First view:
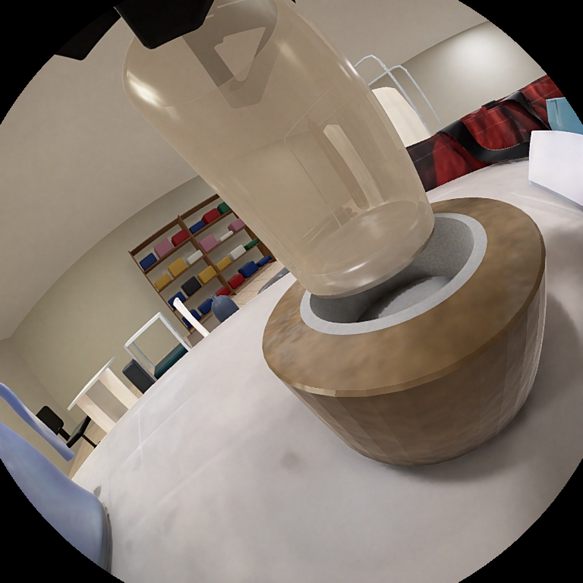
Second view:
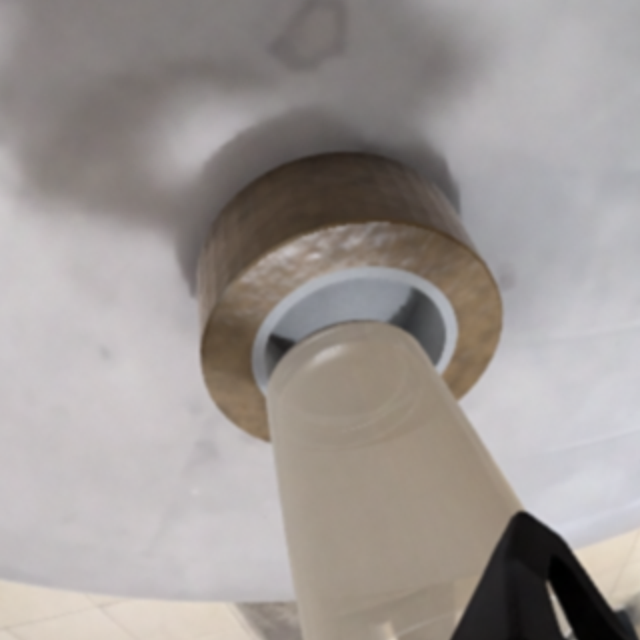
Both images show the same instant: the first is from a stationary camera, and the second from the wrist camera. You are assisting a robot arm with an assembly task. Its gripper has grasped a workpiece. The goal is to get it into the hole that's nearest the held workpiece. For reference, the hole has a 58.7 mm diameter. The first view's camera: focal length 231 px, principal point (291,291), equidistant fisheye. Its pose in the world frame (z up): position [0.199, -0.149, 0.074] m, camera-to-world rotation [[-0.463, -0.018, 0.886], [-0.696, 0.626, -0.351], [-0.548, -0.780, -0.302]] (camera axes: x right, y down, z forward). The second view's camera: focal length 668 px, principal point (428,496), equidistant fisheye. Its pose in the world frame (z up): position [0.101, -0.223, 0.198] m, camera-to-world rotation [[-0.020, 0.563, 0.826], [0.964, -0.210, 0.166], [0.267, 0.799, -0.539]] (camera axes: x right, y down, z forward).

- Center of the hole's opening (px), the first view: (386,259)
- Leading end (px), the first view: (369,251)
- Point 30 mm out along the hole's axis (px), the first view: (339,175)
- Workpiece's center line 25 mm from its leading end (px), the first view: (332,192)
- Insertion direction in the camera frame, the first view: [0.55, 0.78, 0.30]
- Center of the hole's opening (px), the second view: (356,352)
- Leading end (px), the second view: (345,380)
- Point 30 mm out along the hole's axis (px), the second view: (377,422)
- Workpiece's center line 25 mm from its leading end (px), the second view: (366,436)
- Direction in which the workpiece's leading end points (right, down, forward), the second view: [-0.33, -0.78, 0.53]
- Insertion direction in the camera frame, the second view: [-0.27, -0.80, 0.54]
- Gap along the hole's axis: 2 mm
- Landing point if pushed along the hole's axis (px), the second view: (345,377)
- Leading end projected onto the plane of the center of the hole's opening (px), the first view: (371,254)
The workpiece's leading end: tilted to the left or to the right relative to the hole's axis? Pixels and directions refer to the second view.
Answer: Left
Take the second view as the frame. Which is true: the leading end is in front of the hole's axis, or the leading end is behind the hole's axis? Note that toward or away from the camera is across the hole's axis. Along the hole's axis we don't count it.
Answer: Behind
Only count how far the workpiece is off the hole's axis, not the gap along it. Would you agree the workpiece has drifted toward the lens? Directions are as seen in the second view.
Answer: No
